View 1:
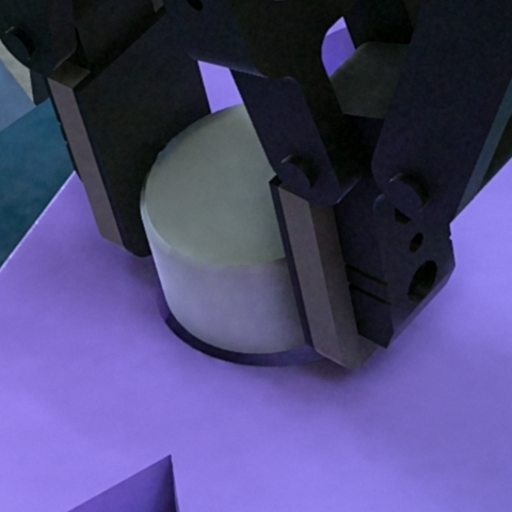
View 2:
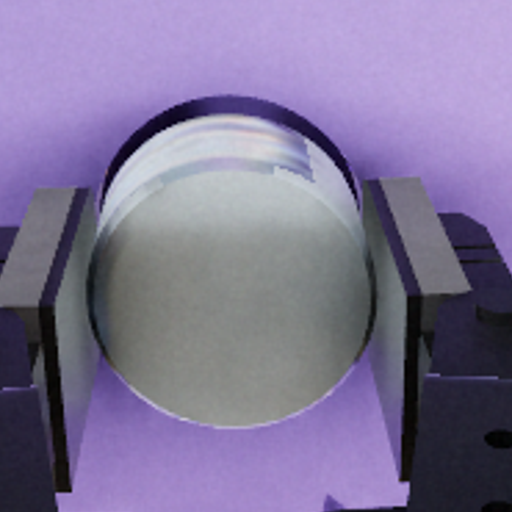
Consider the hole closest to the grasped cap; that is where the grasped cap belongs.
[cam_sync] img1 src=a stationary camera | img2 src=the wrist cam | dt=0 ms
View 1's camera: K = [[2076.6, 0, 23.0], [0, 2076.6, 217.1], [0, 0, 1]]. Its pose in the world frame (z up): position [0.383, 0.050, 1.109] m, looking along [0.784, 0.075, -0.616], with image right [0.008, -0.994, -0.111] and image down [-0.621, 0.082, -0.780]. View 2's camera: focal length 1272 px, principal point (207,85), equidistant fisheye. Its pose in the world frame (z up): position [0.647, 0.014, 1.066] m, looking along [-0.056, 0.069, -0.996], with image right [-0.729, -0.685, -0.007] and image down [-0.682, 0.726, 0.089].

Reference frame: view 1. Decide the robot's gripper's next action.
Swing the grasped cap's back end 7° to the right and 8° further from the camera, pivoting on its leading end. Then slide it straight in.
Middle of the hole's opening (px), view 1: (275,282)
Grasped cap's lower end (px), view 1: (273,263)
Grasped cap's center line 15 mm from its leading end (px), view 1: (257,195)
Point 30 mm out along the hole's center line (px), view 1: (267,122)
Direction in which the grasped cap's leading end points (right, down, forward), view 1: [0.24, 0.67, 0.70]
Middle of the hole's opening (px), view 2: (230,237)
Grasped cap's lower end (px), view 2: (230,243)
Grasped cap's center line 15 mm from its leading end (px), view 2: (232,293)
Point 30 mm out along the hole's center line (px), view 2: (234,294)
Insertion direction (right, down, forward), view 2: [0.01, -0.09, 1.00]
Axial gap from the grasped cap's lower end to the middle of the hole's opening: 3.8 mm
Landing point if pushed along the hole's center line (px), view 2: (230,237)
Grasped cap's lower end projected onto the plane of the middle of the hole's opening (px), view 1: (274,282)
